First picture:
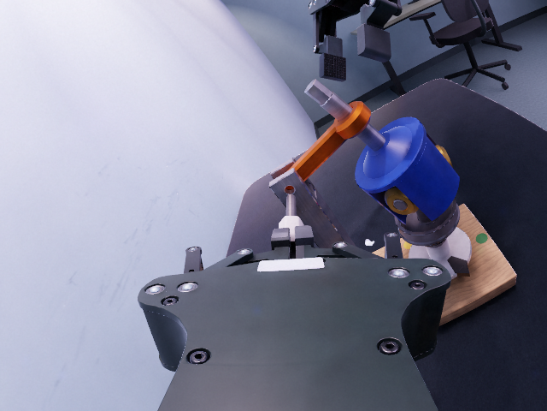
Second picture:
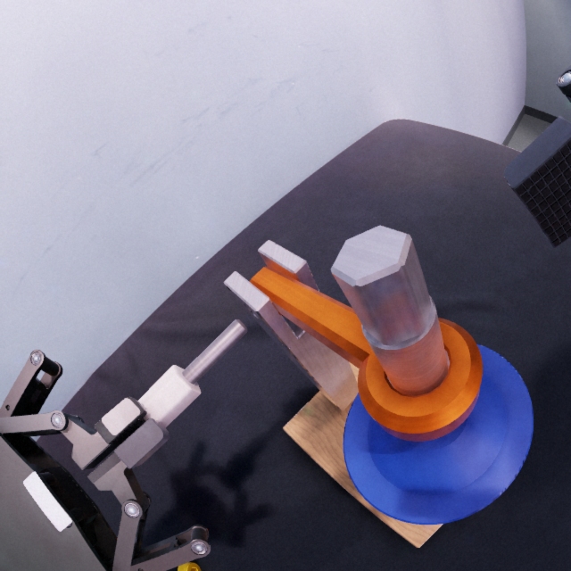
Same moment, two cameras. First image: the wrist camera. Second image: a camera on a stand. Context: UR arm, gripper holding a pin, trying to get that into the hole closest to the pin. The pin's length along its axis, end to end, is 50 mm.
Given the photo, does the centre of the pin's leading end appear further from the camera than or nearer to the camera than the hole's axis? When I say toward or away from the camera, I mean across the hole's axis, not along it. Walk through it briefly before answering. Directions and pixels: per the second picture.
The second picture: leading end at (243, 323), hole at (251, 311)
The first picture: leading end at (291, 197), hole at (289, 190)
Let g be the gap along the axis, d the offset away from the second picture's camera, and s the offset downward in the second picture
s ≈ 1.2 mm
In the second picture it looks 5.3 mm out along the axis: 1.0 g + 0.06 d = 5.3
In the first picture it looks 4.8 mm out along the axis: 0.52 g + 0.85 d + 0.1 s = 4.8
Solving: g = 5.2 mm, d = 2.3 mm
So: Further
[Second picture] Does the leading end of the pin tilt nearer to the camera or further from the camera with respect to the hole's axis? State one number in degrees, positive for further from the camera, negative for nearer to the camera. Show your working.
Leading end at (243, 323)
50 mm back along its center line: (149, 416)
If it were straight, that would be at (150, 416)
The difference has a component of 0.3 px nearer to the camera
At about 1.12 px/mm, that's 0.3 / 1.12 = 0.3 mm
Its tail end leans asin(0.3 / 50) = 0° that way
So: 0
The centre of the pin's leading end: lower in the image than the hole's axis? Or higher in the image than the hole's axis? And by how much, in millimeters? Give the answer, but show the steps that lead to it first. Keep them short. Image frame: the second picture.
Leading end at (243, 323), hole at (251, 311)
Gap along the axis ≈ 5.1 mm
Pushed straight in, it lands at (253, 313)
Its miss has a component of 3.4 px toward the bottom of the picture
Scale that way ≈ 2.86 px/mm
Offset = 3.4 / 2.86 = 1.2 mm
So: Lower, 1.2 mm
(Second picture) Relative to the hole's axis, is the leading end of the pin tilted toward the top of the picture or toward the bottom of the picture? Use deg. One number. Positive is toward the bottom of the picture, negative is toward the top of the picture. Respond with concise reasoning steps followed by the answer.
Leading end at (243, 323)
50 mm back along its center line: (149, 416)
If it were straight, that would be at (150, 416)
The difference has a component of 0.3 px toward the top of the picture
At about 2.73 px/mm, that's 0.3 / 2.73 = 0.1 mm
Its tail end leans asin(0.1 / 50) = 0° that way
So: 0
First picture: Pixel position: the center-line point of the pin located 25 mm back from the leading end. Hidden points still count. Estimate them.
(291, 220)
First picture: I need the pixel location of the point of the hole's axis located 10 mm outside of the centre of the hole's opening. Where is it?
(289, 198)
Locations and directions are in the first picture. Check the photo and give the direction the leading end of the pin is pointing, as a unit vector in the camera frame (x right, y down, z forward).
[0.05, -0.56, 0.83]
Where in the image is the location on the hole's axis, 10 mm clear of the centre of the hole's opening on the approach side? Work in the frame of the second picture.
(230, 331)
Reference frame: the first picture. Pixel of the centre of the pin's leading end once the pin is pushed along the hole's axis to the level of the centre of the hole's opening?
(291, 193)
